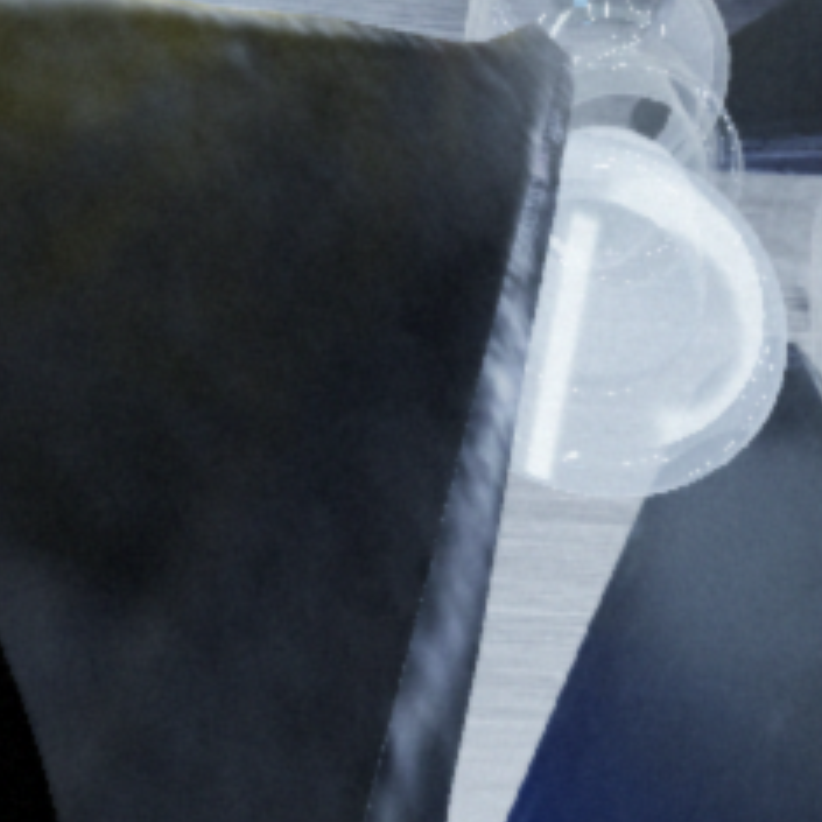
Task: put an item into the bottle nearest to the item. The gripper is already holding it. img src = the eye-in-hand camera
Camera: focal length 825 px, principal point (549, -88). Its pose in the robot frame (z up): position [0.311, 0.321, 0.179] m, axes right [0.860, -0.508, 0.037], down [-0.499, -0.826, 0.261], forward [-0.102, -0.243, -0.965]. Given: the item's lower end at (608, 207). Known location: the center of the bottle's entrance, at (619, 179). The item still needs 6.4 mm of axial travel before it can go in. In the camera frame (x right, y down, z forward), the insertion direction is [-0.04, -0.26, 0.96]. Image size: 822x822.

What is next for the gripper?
Swing the item's back end 12° right and 6° away from the camera, pivoting on its leading end. Shift the item 2.1 mm right and 0.7 mm away from the camera. Then guide it straight in.
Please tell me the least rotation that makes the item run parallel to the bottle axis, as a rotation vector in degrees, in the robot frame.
[10, 9, 0]
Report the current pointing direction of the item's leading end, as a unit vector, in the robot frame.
[0.16, -0.17, -0.97]
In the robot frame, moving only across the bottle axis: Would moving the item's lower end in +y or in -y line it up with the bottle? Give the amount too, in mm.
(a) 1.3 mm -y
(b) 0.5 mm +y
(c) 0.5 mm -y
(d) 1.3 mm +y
a
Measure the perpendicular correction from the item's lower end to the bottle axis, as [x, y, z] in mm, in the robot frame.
[1.7, -1.3, 0.0]
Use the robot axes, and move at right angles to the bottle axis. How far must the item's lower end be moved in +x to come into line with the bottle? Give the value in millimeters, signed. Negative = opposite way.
+1.7
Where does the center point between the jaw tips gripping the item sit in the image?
(574, 279)
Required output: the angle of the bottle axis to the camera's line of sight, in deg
34°
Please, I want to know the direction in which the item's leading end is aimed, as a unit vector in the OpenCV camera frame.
[0.19, -0.20, 0.96]
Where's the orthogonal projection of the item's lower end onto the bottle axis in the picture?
(625, 208)
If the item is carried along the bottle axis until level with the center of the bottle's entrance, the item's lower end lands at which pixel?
(603, 177)
